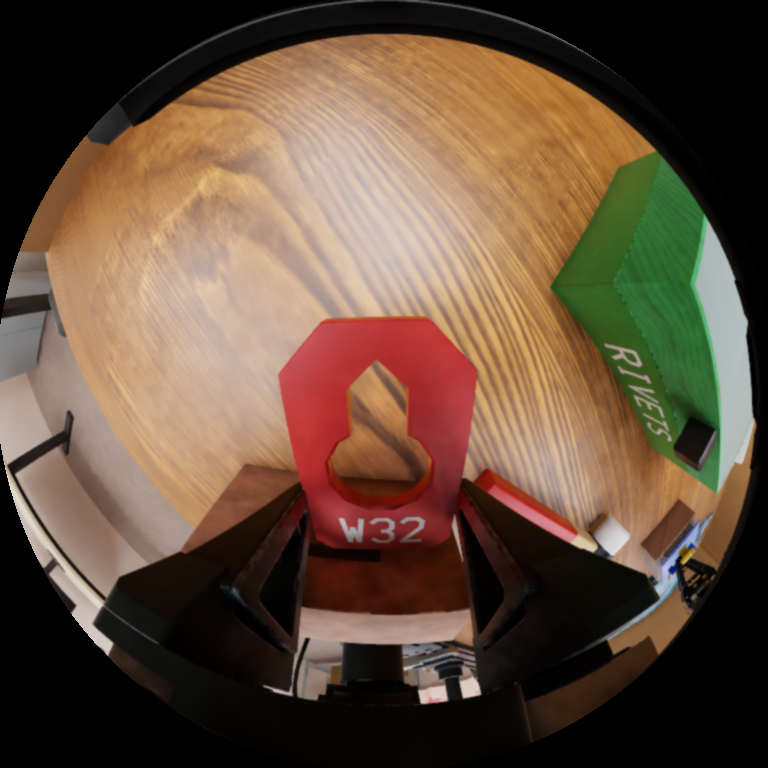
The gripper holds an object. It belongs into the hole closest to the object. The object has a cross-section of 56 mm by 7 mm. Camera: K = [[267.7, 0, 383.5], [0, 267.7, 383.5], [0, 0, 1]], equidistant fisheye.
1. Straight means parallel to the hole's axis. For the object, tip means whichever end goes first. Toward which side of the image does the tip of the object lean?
Right

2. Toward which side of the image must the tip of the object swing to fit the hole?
Left

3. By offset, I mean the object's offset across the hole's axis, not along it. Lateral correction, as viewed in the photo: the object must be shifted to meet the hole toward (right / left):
Left

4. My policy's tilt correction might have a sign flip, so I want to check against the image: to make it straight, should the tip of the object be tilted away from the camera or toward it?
The tip should be tilted toward the camera.

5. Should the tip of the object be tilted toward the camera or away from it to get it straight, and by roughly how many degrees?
Toward the camera, 6°

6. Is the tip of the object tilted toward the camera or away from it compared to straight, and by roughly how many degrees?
Away from the camera, 6°
